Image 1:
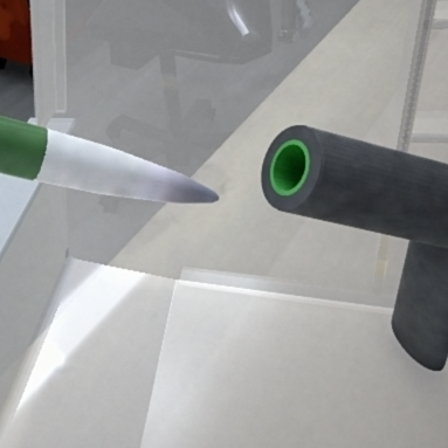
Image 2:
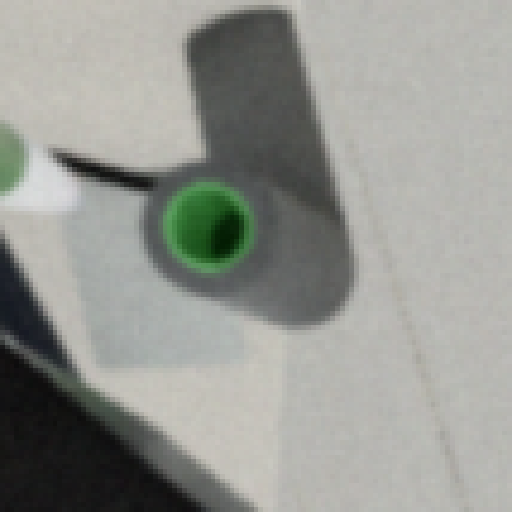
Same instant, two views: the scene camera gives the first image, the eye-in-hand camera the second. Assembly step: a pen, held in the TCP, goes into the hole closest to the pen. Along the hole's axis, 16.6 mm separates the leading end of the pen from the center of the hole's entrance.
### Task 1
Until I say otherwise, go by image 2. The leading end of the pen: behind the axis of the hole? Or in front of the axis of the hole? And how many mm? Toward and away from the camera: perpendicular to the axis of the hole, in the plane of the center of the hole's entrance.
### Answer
9.8 mm behind
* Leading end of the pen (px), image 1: (218,198)
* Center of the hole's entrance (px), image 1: (288,167)
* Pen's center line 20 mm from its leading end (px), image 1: (109,171)
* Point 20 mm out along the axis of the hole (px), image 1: (194,144)
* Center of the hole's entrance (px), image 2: (208,226)
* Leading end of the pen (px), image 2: (79,200)
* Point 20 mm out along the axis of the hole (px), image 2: (158,203)
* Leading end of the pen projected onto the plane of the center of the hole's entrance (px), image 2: (123,219)
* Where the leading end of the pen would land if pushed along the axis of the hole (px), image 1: (300,216)
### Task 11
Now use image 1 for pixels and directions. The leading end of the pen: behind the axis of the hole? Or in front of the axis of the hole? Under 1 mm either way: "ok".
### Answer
In front
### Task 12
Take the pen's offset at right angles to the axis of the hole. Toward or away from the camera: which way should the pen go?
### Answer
Away from the camera
